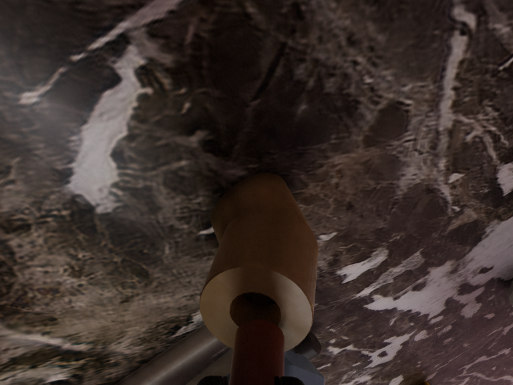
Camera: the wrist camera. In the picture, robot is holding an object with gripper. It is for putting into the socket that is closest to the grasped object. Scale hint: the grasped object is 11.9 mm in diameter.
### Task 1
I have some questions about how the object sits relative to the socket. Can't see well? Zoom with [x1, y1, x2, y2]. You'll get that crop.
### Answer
[180, 225, 340, 385]
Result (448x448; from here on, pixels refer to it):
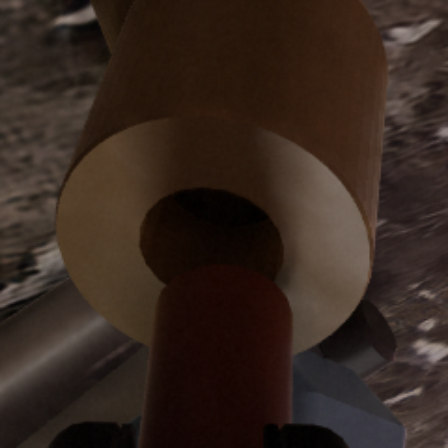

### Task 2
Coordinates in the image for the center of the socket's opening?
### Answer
[210, 246]

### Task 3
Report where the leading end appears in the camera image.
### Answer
[224, 307]

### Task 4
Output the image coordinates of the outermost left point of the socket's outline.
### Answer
[139, 230]

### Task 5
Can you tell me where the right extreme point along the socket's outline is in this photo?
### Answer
[283, 263]

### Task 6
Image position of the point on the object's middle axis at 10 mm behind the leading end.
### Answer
[218, 396]

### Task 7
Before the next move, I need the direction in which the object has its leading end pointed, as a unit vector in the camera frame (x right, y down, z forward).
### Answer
[0.05, -0.48, 0.88]

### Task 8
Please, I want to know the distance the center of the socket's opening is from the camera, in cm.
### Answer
13.1 cm

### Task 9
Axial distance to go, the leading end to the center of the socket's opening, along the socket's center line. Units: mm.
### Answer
2.7 mm

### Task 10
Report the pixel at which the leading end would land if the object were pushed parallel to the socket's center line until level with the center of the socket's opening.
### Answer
[228, 286]

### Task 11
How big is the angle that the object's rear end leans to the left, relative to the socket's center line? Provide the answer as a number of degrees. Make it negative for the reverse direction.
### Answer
-6

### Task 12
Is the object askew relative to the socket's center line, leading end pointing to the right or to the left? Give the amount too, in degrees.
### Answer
6° left

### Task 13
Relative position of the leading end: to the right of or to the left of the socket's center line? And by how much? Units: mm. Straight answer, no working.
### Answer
2.2 mm right

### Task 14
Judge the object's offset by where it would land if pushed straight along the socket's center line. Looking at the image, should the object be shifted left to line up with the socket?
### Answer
Yes

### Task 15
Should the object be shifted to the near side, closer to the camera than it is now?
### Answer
Yes

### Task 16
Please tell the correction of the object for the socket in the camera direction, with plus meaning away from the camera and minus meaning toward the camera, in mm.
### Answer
-4.0 mm
